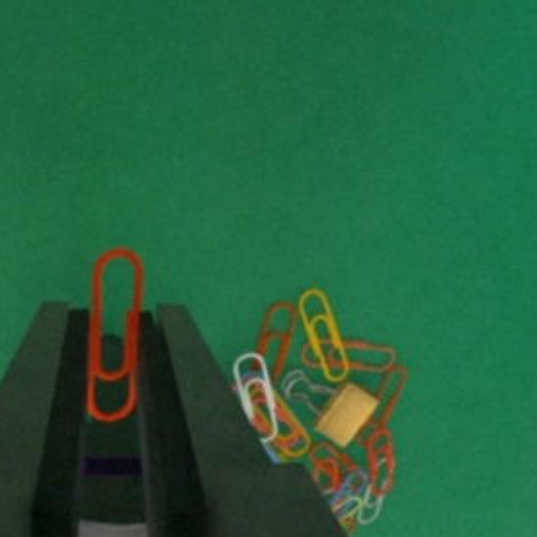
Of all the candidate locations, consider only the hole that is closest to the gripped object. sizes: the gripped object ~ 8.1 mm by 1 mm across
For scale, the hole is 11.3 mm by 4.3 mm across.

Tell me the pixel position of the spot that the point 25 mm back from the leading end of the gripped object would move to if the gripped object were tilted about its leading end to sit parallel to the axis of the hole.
(115, 267)
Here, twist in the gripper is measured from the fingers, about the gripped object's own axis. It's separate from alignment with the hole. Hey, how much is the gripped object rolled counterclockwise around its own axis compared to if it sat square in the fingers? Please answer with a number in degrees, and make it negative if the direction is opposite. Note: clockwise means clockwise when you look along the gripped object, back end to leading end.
15
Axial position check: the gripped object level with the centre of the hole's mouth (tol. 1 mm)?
No
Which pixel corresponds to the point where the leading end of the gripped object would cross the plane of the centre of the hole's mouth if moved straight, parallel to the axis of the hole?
(108, 465)
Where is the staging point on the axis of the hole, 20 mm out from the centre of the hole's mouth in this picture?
(123, 357)
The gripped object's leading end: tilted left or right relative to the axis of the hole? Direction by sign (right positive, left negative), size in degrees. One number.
0
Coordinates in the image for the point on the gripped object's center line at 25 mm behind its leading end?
(115, 266)
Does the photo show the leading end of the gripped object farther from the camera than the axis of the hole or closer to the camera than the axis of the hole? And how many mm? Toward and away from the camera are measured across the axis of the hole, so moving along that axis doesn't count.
0 mm
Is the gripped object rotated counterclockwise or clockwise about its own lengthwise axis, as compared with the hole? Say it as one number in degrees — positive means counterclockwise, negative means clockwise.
13
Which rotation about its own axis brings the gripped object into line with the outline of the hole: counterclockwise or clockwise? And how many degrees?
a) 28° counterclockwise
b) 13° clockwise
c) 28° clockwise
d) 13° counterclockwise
b
